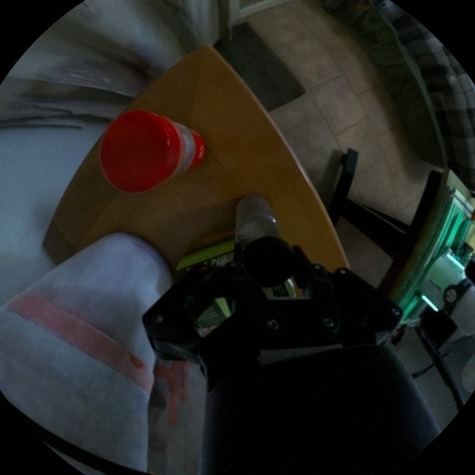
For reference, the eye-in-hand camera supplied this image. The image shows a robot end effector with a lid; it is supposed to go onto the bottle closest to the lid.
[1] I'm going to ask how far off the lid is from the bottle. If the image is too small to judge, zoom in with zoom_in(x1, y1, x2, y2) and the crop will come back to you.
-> zoom_in(210, 190, 310, 290)
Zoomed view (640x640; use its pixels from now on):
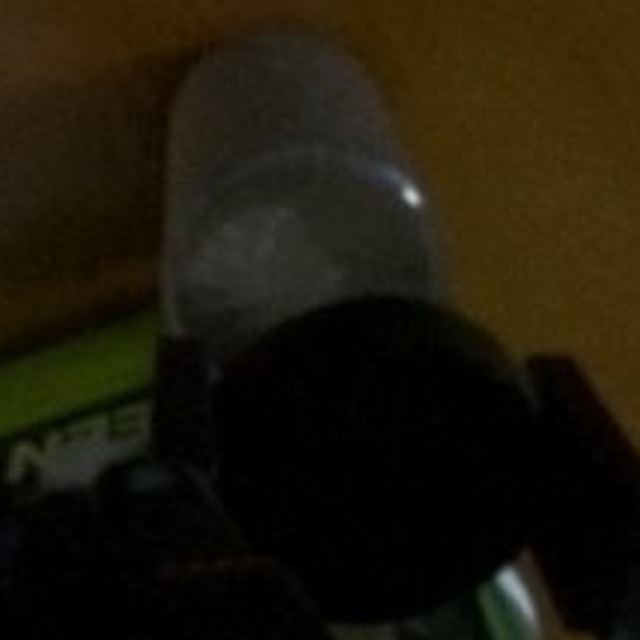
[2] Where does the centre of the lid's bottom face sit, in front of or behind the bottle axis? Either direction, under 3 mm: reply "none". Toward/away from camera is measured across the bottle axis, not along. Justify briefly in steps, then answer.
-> Leading end at x=368, y=443, bottle at x=309, y=292
Gap along the axis ≈ 24.5 mm
Pushed straight on, it lands at x=348, y=355
Its miss has a component of 70.1 px away from the viewer
Scale that way ≈ 6.02 px/mm
Offset = 70.1 / 6.02 = 11.6 mm
Answer: Behind
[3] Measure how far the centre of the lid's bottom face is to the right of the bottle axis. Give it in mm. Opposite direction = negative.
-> 3.7
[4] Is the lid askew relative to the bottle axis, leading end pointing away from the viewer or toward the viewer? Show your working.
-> If it were straight, the lid would be seen about 33° from end-on
It's seen about 37° from end-on
Its tail end leans 37 - 33 = 4° away from the viewer, so its leading end points toward the viewer
Answer: Toward
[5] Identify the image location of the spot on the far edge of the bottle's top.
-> x=332, y=399
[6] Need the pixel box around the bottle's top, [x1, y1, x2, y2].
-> [182, 172, 434, 401]
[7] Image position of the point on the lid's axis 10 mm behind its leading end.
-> x=377, y=489
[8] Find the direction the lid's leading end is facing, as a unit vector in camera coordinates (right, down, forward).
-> [0.01, -0.49, 0.87]
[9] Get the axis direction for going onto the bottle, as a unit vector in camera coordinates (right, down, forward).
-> [0.01, -0.44, 0.90]
